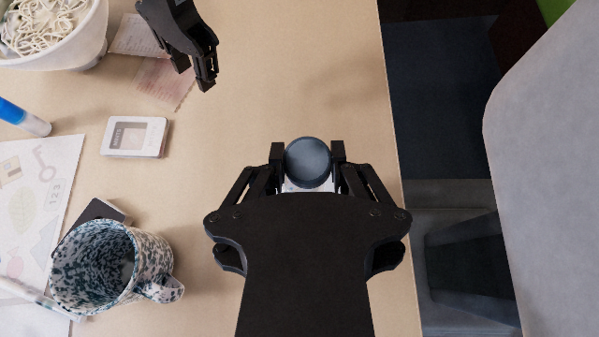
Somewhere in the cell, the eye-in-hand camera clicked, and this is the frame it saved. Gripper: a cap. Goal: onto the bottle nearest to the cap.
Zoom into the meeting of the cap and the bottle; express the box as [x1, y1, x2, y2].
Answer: [250, 120, 360, 230]
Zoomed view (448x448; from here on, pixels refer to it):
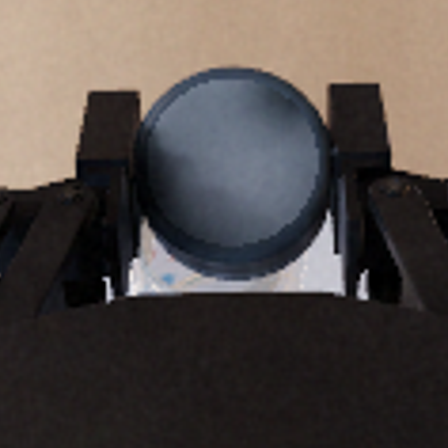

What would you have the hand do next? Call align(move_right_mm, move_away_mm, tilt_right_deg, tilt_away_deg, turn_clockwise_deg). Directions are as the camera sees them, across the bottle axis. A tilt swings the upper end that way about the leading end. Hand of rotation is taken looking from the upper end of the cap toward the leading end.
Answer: align(-5.5, -4.7, 1, 6, 0)

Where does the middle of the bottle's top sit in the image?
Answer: (208, 231)

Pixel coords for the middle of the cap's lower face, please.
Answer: (236, 186)

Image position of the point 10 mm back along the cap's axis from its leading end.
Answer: (233, 172)

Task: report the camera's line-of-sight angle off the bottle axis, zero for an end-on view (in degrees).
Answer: 17°

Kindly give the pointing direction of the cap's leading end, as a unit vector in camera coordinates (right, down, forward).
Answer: [0.07, 0.21, 0.98]

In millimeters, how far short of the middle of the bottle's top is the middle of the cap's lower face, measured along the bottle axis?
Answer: 6 mm

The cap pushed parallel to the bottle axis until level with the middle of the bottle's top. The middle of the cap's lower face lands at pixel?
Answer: (237, 199)

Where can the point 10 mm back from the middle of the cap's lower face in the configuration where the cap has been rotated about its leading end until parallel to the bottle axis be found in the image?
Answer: (233, 165)
